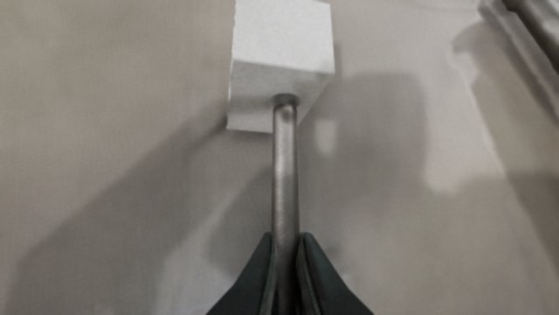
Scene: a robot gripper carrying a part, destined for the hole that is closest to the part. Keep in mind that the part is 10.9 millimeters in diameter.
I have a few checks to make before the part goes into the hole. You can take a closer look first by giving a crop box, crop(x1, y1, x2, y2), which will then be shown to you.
crop(210, 70, 370, 230)
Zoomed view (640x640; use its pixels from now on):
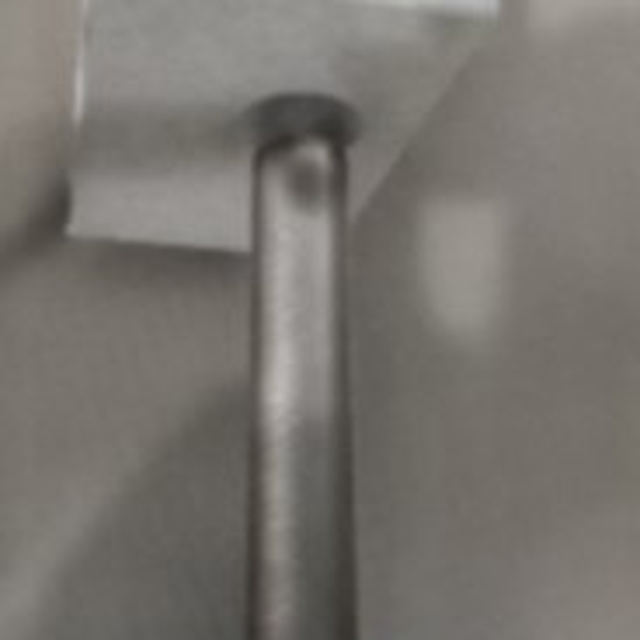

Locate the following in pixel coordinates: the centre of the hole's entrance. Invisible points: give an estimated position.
(299, 128)

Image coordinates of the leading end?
(300, 157)

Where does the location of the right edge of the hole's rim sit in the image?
(365, 127)

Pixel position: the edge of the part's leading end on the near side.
(300, 130)

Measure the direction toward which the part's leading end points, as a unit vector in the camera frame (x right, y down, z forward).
[0.00, -0.93, 0.36]

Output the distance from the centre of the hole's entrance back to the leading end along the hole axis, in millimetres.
6 mm

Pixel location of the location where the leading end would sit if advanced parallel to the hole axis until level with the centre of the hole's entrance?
(299, 113)

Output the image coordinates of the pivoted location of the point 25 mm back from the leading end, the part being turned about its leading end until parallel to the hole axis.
(301, 370)

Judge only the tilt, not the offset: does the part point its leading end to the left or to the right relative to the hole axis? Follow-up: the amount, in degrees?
0°

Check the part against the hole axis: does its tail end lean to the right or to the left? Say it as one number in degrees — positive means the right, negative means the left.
0

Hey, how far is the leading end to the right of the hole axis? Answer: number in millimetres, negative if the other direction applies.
0

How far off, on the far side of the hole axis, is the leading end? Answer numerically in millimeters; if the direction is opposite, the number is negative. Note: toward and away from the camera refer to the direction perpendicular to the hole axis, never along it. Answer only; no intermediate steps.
-3

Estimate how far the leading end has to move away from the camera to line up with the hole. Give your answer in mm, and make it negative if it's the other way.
3

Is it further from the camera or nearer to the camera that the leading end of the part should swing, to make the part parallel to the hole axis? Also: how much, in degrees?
Nearer, 4°

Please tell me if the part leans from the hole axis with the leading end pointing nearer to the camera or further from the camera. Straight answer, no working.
Further
